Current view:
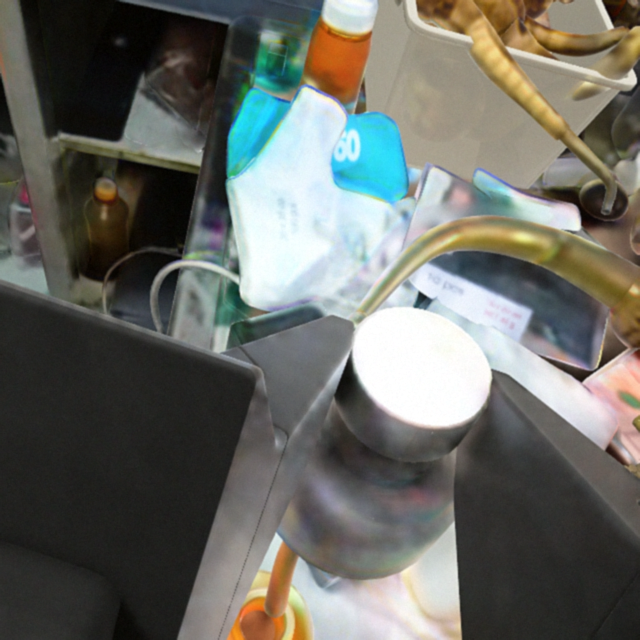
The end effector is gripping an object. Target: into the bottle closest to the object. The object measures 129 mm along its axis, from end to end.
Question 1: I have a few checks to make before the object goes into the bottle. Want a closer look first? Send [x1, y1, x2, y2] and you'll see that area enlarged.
[230, 540, 330, 640]
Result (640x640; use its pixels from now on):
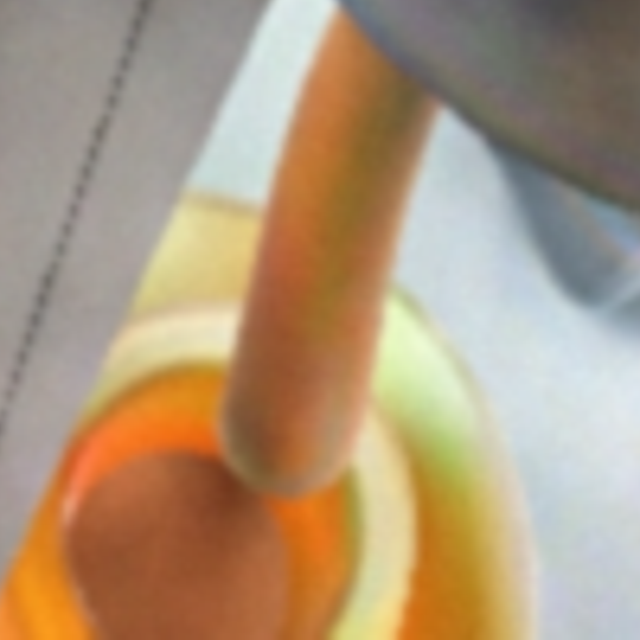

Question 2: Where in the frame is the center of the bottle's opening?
(213, 521)

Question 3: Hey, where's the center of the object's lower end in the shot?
(285, 426)

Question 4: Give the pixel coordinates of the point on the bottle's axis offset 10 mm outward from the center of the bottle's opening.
(242, 480)

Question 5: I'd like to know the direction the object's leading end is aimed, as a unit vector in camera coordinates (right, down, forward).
[-0.22, 0.63, 0.75]

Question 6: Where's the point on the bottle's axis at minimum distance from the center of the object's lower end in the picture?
(248, 471)

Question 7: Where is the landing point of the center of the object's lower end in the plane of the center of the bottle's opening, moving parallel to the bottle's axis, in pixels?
(248, 478)

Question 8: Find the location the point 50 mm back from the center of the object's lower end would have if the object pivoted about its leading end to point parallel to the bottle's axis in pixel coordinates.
(486, 144)

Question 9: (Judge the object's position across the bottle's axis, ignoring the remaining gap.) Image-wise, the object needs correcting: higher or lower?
Lower

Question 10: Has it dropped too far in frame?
No

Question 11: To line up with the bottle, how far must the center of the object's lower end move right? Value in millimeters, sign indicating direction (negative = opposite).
-2

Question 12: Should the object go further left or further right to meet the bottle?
left

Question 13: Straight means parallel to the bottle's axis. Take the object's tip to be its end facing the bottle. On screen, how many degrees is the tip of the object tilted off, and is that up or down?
4°, down
